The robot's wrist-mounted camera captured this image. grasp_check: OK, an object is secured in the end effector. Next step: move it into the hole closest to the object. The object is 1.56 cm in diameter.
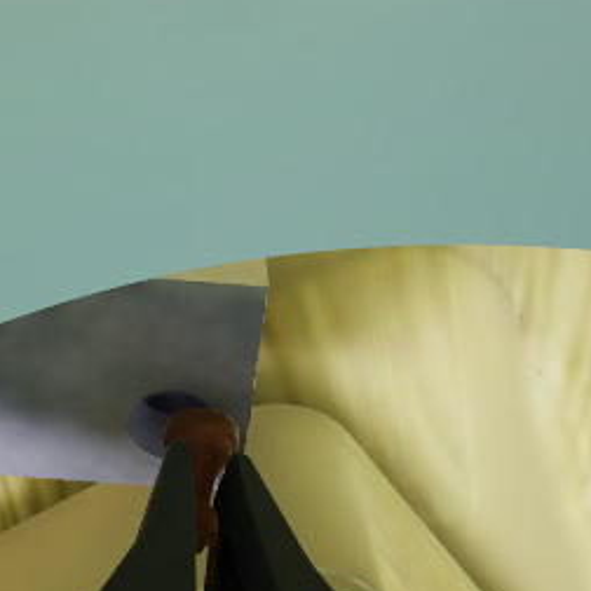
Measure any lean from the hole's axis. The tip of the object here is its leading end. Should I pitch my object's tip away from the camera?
Yes.
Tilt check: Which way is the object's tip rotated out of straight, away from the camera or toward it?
The tip is rotated 12° toward the camera.
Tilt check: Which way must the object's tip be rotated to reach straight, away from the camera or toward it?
The tip must be rotated 12° away from the camera.
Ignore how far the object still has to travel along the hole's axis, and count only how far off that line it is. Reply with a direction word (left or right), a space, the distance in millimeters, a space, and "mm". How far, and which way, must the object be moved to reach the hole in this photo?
left 6.1 mm
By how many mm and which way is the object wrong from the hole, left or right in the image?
6.1 mm right
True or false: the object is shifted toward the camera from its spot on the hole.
True
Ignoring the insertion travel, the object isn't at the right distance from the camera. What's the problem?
It's too close to the camera.
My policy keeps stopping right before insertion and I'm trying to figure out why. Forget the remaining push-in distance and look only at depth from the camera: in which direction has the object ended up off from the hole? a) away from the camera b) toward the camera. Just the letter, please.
b
